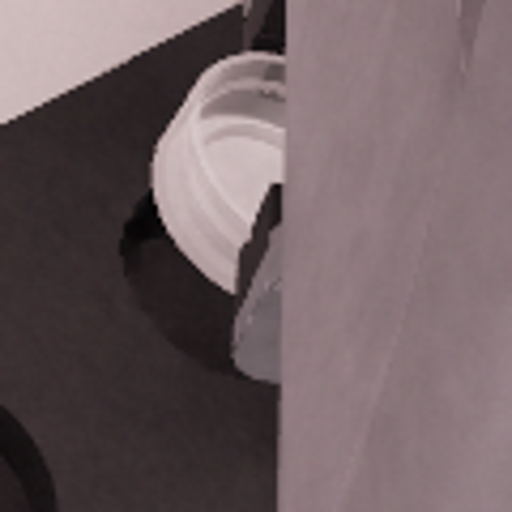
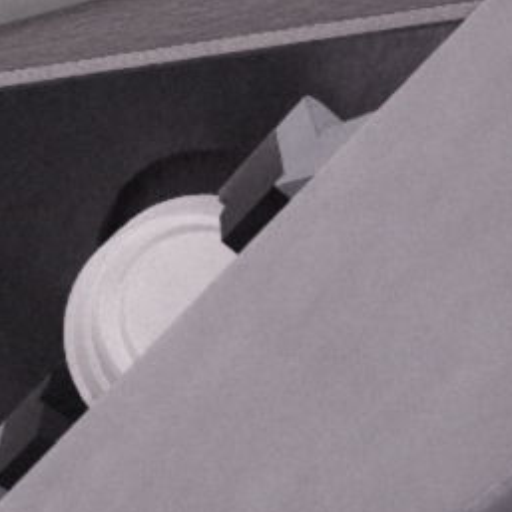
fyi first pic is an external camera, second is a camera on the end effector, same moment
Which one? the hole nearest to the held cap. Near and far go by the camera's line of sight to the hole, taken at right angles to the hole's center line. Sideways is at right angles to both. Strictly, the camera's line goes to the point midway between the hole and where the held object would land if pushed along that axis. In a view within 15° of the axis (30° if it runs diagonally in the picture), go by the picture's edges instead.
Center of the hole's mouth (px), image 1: (231, 278)
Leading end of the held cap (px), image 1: (258, 212)
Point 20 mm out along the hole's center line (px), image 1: (305, 187)
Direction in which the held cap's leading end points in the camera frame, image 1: [-0.41, 0.46, 0.79]
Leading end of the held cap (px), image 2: (210, 312)
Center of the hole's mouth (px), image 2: (211, 265)
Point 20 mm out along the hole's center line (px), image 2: (188, 316)
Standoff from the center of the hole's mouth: 12.7 mm
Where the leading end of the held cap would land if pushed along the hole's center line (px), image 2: (222, 280)
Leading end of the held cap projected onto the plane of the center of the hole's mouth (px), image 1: (213, 269)

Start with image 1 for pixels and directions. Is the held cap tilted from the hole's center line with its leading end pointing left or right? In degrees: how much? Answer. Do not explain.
1° left

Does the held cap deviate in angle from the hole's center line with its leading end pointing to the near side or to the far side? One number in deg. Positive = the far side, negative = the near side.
0
